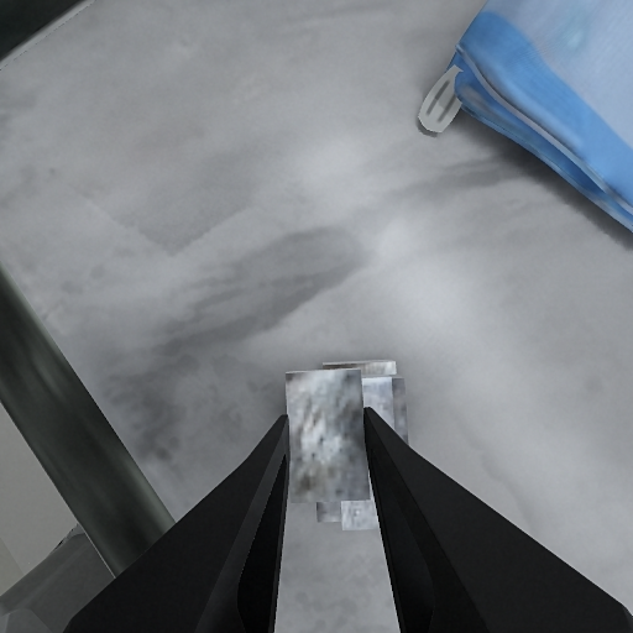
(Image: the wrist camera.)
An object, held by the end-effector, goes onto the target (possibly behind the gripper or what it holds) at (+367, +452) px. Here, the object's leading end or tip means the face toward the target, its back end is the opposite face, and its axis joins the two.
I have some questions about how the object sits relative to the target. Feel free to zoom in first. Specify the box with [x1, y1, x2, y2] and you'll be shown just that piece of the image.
[150, 240, 490, 580]
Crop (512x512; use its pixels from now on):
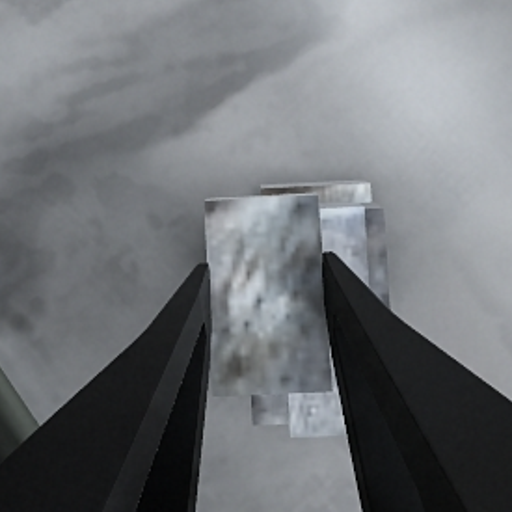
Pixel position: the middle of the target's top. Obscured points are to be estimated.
[327, 320]
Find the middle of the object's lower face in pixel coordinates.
[266, 287]
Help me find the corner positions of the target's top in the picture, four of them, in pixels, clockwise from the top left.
[278, 209], [365, 206], [378, 435], [289, 438]
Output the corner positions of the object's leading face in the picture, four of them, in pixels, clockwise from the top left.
[206, 198], [316, 192], [329, 381], [215, 386]
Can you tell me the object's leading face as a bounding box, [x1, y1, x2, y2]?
[206, 192, 329, 386]
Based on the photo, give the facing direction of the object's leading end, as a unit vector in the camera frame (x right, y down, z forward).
[0.03, 0.09, 1.00]
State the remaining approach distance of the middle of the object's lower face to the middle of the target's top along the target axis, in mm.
18.1 mm
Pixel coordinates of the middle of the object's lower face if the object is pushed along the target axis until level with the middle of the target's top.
[265, 265]
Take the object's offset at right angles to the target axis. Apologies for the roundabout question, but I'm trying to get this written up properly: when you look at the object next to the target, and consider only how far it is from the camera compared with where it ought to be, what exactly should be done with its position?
Move it farther from the camera
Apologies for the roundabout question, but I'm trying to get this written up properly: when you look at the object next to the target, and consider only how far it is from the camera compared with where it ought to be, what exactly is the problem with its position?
It's too close to the camera
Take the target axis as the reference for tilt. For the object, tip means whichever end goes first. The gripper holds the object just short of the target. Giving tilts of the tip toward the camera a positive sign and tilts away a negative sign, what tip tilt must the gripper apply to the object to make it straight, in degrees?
+3.1°
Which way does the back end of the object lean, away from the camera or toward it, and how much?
Toward the camera, 3.1 degrees.
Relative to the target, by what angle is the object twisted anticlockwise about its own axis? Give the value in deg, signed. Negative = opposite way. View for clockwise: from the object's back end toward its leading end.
0.7
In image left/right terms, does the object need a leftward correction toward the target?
No
